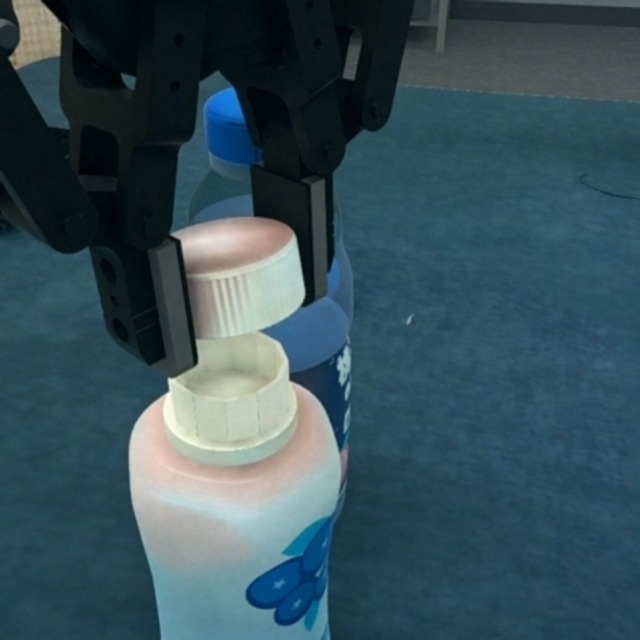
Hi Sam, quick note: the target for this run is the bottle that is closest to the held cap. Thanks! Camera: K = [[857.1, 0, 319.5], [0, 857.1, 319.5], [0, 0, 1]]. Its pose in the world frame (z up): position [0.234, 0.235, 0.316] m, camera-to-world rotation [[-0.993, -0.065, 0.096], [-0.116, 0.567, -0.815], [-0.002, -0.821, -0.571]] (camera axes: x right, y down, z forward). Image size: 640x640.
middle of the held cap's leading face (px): (231, 304)
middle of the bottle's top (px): (227, 362)
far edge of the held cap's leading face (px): (229, 276)
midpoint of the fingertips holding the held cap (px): (230, 306)
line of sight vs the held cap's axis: 66°
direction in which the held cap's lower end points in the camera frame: [0.13, 0.89, 0.44]
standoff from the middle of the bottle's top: 20.8 mm
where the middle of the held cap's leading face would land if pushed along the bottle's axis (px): (235, 366)
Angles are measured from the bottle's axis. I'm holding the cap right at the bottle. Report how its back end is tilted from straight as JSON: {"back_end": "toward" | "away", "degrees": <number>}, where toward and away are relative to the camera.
{"back_end": "away", "degrees": 10}
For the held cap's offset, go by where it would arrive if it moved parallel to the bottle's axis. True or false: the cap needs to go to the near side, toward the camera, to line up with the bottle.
False
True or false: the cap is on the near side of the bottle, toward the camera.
True
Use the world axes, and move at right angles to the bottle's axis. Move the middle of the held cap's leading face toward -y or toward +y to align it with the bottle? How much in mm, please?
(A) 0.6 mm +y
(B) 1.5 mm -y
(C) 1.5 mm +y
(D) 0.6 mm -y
B
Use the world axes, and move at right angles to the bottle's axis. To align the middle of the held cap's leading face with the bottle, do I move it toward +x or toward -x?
+x
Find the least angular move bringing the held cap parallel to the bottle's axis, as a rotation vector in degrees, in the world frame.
[-8, -9, 0]
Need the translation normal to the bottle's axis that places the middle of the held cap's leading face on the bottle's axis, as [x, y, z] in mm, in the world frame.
[2.6, -1.5, 0.0]
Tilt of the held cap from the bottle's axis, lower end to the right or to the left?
right
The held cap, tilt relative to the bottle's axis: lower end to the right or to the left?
right
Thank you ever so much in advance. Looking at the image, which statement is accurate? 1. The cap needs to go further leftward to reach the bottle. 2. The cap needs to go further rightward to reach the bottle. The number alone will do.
1
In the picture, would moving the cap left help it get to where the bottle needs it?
Yes
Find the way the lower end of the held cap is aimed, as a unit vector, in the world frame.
[-0.15, 0.13, -0.98]
